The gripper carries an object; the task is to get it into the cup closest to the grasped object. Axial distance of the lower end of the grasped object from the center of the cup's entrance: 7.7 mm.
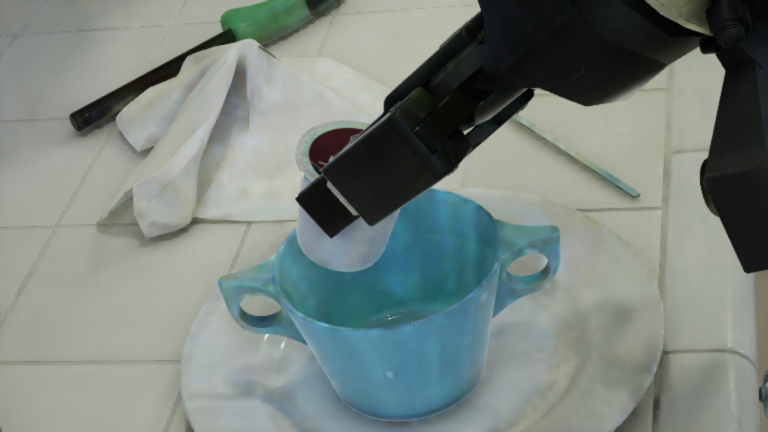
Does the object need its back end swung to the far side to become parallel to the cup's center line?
yes
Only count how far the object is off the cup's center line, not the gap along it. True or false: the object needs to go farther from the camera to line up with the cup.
False
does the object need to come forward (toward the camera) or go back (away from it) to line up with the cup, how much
forward, 3.4 mm
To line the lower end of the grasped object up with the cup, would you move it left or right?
right
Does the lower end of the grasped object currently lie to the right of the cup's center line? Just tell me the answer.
no
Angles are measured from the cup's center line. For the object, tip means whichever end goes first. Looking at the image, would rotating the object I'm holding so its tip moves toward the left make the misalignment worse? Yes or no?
Yes
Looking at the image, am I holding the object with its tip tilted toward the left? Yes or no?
Yes
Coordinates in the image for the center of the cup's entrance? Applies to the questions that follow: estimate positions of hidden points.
(386, 254)
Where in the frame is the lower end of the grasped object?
(339, 244)
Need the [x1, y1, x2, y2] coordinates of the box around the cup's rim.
[275, 188, 498, 327]
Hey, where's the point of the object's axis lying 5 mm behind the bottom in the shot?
(341, 235)
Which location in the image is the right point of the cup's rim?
(496, 230)
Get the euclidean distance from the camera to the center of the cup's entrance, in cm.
62.6 cm
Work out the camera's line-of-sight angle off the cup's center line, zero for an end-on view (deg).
54
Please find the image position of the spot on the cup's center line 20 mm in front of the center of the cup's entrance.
(378, 215)
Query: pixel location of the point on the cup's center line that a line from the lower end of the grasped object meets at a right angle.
(383, 239)
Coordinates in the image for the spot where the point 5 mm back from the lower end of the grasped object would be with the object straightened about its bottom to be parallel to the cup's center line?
(337, 234)
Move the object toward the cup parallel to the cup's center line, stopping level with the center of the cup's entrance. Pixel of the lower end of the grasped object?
(342, 258)
